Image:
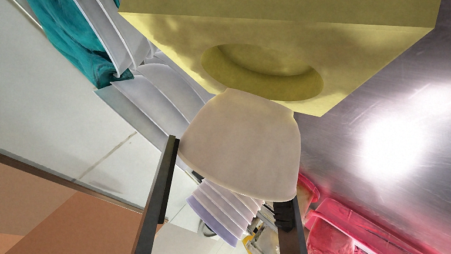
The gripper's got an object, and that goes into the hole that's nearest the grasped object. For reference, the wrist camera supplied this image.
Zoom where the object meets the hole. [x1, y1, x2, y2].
[150, 0, 360, 210]
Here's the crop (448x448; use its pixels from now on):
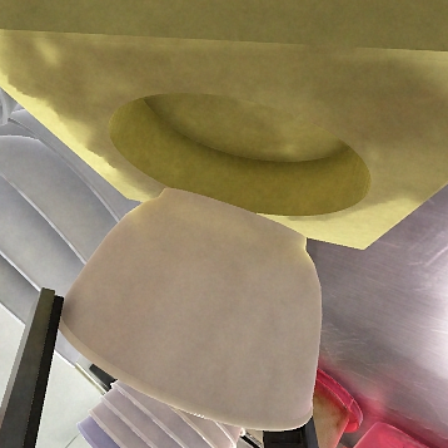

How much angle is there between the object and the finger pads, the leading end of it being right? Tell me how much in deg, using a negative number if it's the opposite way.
1

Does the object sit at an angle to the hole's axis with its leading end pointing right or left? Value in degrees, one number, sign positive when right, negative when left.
5

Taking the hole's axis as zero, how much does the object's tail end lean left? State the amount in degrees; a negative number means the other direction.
5

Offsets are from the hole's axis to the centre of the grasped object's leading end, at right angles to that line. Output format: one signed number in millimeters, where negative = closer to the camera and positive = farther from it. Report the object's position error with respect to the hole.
8.8

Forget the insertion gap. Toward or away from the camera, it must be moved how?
Toward the camera

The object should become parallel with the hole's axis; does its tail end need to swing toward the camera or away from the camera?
toward

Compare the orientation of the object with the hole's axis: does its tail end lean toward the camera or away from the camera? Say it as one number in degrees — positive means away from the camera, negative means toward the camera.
10

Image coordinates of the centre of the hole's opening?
(229, 171)

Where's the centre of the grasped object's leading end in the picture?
(232, 214)

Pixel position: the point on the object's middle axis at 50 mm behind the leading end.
(181, 347)

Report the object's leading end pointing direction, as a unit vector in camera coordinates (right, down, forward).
[0.34, -0.93, -0.12]

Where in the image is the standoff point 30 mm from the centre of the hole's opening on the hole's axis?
(202, 261)

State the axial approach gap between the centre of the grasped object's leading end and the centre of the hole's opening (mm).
10.8 mm

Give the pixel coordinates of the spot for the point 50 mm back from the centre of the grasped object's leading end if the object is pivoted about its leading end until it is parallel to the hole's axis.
(191, 356)

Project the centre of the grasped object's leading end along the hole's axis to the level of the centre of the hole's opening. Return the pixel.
(241, 184)

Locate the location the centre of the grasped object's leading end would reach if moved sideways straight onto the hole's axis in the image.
(219, 203)

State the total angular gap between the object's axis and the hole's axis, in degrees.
11°
